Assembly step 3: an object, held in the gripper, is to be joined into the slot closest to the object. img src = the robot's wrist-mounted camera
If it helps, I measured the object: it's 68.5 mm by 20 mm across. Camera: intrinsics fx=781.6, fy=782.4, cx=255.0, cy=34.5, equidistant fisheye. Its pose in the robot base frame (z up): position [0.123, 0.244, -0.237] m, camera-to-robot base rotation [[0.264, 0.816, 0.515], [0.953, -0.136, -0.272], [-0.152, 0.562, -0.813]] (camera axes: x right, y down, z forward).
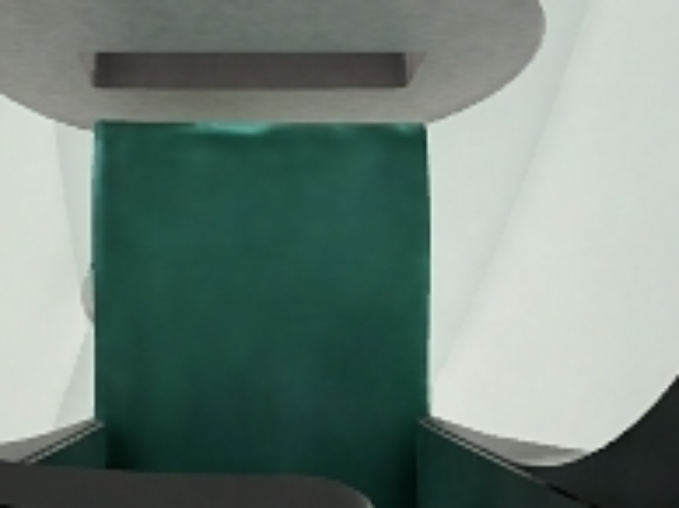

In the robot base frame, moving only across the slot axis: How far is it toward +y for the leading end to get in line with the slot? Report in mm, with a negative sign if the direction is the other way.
2

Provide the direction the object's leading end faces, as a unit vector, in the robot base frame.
[-0.54, 0.01, -0.84]

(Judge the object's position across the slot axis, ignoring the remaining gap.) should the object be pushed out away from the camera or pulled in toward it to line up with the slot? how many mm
pulled in toward the camera, 10 mm

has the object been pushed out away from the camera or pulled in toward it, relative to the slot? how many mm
pushed out away from the camera, 10 mm

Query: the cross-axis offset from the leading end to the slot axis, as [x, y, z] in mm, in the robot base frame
[-8.8, 1.6, 5.6]

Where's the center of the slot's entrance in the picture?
(251, 71)

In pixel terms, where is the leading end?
(260, 135)

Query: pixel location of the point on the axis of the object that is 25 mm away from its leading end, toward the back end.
(260, 250)

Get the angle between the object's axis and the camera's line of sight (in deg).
74

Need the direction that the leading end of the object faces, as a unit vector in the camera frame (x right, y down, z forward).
[0.00, -0.92, 0.40]

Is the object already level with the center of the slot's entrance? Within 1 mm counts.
No

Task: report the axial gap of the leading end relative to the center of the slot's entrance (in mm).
11

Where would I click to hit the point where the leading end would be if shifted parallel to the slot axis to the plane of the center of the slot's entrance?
(259, 89)
